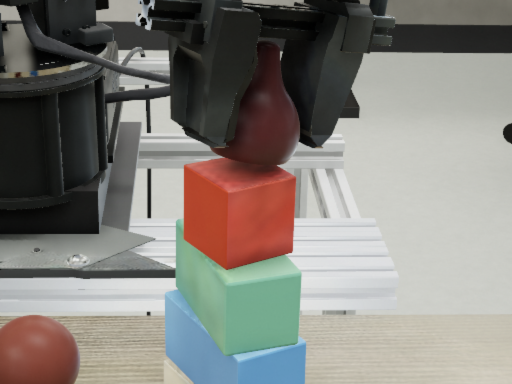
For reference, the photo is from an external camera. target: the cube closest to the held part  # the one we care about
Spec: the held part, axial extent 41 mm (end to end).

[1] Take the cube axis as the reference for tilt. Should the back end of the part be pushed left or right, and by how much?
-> Left, 8°

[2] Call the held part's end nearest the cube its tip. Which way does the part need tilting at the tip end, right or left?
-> Right

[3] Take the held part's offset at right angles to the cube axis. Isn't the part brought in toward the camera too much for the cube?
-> No

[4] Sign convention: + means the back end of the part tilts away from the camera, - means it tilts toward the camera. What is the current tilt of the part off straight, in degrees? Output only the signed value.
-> +7

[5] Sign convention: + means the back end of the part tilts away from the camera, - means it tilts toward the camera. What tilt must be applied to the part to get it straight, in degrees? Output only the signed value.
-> -7

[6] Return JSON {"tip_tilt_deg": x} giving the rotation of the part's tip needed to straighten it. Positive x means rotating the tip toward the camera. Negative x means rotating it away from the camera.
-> {"tip_tilt_deg": -7}

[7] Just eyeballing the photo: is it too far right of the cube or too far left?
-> It's too far right.
